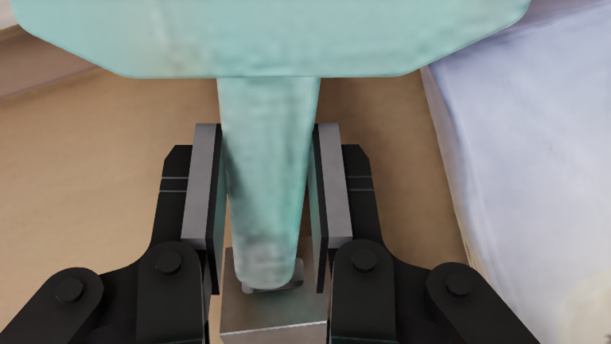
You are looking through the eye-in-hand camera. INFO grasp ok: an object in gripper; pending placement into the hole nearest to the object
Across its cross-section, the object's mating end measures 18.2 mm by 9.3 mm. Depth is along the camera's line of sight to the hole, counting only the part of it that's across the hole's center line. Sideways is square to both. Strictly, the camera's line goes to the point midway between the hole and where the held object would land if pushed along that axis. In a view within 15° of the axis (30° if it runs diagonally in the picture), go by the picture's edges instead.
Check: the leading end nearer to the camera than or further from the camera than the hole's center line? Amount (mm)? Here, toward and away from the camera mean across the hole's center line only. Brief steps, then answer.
Leading end at [264, 279], hole at [272, 275]
Gap along the axis ≈ 3.4 mm
Pushed straight in, it lands at [267, 285]
Its miss has a component of 7.2 px nearer to the camera
Scale that way ≈ 2.59 px/mm
Offset = 7.2 / 2.59 = 2.8 mm
=> nearer, 2.8 mm
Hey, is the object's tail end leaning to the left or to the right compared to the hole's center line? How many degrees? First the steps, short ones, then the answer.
Leading end at [264, 279]
50 mm back along its center line: [267, 162]
If it were straight, that would be at [219, 174]
The difference has a component of 48.8 px to the right
At about 3.89 px/mm, that's 48.8 / 3.89 = 12.5 mm
Its tail end leans asin(12.5 / 50) = 14° that way, so its leading end points to the left
=> right, 14 degrees
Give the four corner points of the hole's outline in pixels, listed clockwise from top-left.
[242, 264], [303, 256], [304, 286], [241, 294]
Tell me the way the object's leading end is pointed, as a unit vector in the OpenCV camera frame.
[-0.05, 0.72, 0.69]
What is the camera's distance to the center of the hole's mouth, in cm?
20.8 cm
